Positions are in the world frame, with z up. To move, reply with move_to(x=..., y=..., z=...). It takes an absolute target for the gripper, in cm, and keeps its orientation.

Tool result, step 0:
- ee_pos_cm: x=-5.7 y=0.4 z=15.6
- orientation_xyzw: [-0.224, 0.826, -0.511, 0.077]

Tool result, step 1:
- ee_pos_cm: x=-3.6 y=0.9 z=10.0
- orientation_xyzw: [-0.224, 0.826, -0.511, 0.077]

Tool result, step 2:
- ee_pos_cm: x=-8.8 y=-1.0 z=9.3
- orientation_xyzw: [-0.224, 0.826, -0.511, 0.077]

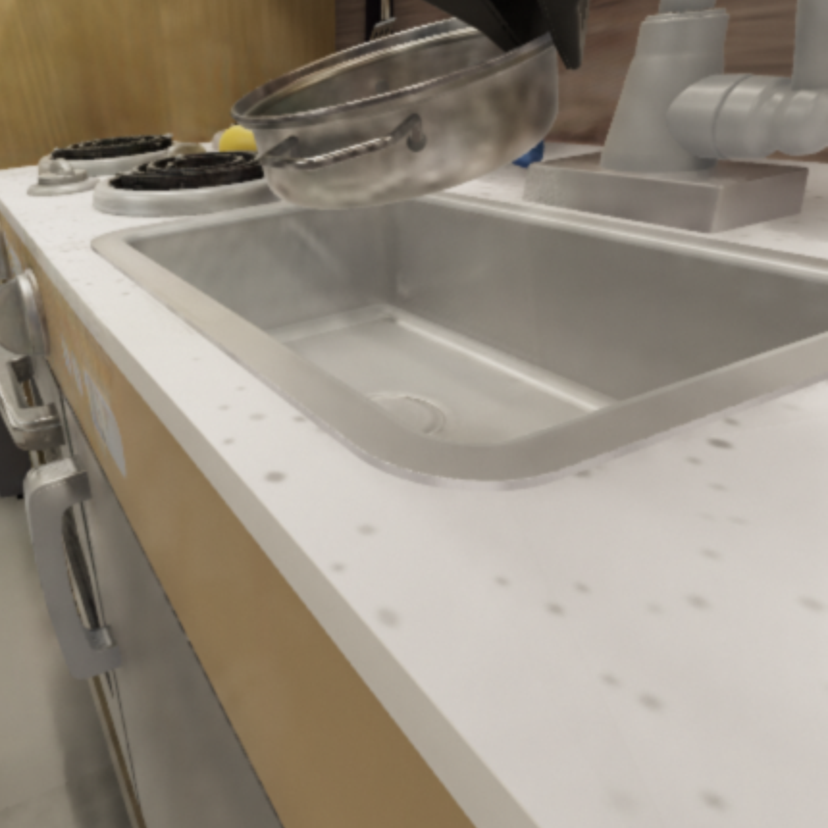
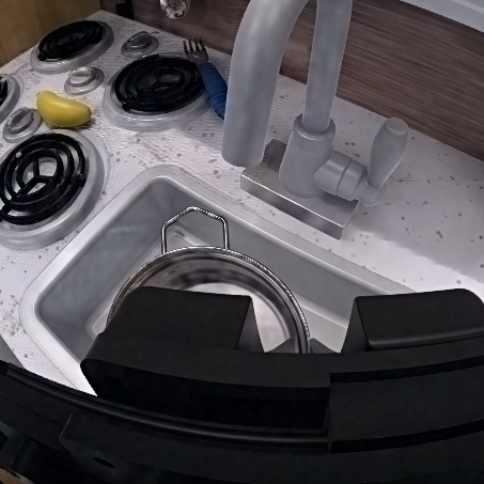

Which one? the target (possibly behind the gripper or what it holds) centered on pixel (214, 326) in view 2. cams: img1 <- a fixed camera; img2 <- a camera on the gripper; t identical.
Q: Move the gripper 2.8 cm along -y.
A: move_to(x=-8.8, y=-3.8, z=9.3)
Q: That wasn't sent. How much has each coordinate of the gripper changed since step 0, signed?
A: x=-3.1 y=-1.4 z=-6.3
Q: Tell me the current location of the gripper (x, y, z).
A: x=-8.8 y=-1.0 z=9.3
